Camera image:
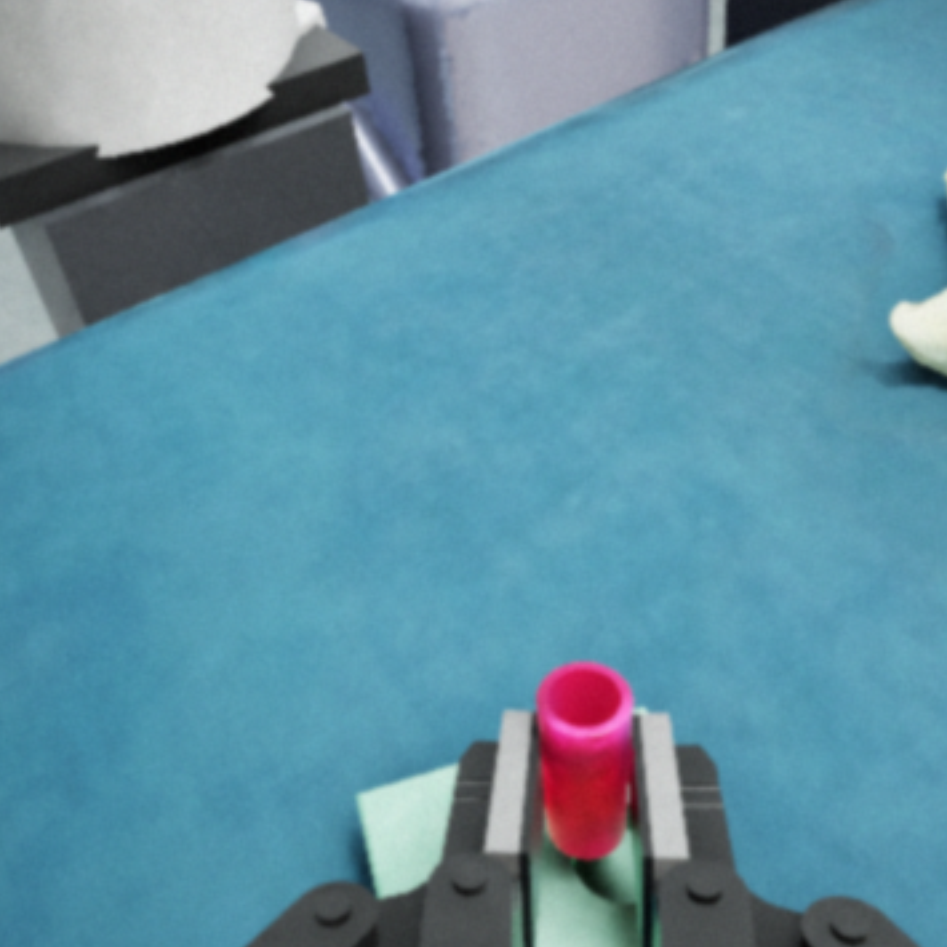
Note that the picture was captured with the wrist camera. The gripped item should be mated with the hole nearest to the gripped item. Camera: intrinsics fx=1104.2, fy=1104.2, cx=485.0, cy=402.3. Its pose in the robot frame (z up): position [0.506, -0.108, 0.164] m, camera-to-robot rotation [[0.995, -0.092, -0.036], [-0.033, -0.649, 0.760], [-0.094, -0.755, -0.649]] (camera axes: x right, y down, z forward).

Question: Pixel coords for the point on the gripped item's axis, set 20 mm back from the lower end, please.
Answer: (585, 757)

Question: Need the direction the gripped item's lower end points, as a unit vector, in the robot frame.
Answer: [-0.04, -0.10, -0.99]

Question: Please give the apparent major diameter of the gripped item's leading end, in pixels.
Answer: 79 px

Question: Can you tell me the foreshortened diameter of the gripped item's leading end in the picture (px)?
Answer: 69 px

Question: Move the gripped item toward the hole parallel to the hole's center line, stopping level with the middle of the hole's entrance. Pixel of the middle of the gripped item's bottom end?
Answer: (587, 838)

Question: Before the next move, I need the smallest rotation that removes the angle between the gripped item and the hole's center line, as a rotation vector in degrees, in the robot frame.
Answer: [6, -2, 0]

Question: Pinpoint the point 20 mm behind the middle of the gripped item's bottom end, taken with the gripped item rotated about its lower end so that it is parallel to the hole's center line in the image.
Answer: (582, 768)

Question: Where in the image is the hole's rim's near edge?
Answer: (626, 903)

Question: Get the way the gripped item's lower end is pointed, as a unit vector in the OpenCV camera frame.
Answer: [0.06, 0.82, 0.57]

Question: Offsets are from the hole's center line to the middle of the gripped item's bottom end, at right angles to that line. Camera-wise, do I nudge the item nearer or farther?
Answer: nearer

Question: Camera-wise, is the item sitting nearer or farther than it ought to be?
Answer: farther

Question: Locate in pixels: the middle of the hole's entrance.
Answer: (623, 851)

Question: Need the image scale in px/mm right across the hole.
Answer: 5.4

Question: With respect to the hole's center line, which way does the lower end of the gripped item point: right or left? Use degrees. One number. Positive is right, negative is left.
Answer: -1.6

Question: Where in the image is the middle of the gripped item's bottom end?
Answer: (586, 826)

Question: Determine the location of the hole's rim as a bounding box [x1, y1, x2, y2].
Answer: [570, 802, 676, 903]

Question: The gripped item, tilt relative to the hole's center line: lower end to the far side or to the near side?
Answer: Near side

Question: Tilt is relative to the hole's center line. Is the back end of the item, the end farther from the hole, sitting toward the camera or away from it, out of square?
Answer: Away from it

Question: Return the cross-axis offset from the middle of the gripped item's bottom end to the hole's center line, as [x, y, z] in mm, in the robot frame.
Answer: [6.3, -3.0, 0.0]
